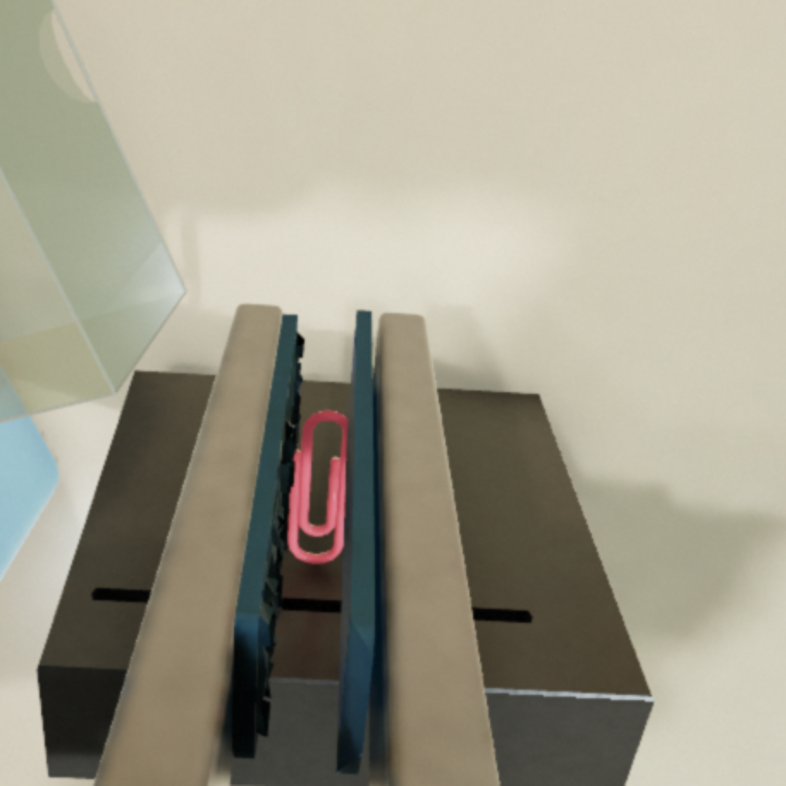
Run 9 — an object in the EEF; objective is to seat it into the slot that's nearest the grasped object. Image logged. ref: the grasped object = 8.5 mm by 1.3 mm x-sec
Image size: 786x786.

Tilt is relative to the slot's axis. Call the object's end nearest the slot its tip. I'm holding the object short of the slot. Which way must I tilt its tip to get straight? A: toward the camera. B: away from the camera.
A
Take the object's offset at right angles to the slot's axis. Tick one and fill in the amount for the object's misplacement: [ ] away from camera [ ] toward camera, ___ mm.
Away from camera, 8.1 mm
